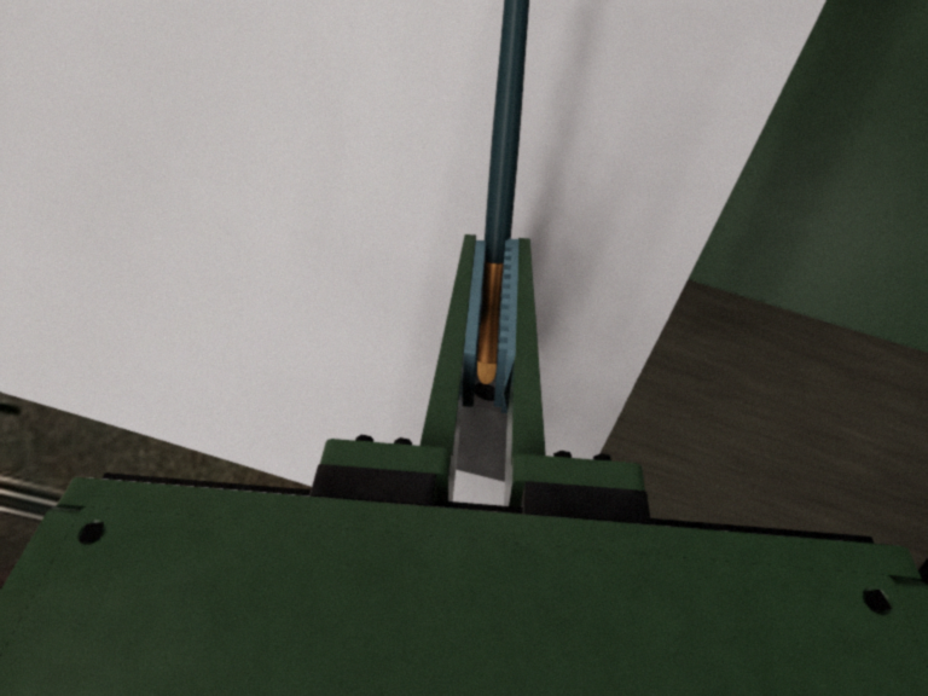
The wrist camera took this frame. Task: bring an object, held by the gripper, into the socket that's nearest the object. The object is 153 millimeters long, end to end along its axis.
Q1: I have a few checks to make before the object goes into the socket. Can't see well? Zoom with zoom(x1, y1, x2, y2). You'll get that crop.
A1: zoom(430, 320, 560, 450)
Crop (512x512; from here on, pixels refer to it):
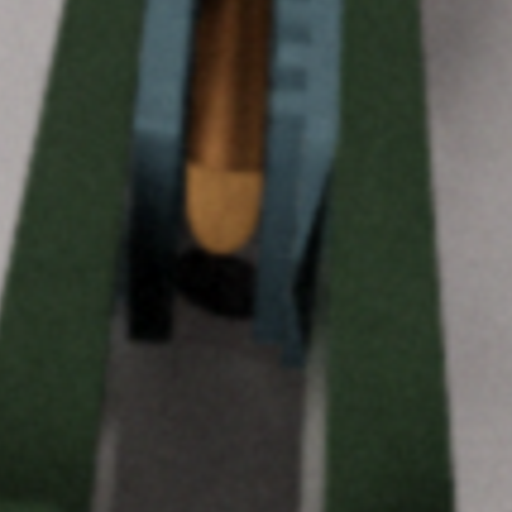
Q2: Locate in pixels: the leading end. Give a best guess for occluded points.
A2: [219, 253]
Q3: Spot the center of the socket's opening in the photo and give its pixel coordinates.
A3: [222, 283]
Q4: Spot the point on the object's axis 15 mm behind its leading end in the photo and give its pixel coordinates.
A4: [232, 94]
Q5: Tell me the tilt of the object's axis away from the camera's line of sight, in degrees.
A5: 61°
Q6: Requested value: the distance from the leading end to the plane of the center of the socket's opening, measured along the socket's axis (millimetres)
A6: 4.9 mm
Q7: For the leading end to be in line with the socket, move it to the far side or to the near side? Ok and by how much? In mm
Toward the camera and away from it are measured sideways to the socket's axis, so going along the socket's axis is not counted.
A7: far side, 2.6 mm
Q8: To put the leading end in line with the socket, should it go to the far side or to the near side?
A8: far side
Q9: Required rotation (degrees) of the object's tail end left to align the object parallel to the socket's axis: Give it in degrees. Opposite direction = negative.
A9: -14
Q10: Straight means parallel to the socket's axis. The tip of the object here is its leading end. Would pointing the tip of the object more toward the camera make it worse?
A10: Yes
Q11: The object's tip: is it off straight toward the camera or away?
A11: Toward, by 7°.
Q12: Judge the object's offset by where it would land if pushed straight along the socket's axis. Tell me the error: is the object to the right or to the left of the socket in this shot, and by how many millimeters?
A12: To the left, 1.1 millimeters
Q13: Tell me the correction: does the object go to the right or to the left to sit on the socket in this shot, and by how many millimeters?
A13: To the right, 1.1 millimeters
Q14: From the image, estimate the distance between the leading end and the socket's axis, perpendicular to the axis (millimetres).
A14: 2.8 mm
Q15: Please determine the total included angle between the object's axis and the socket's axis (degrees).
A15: 15°
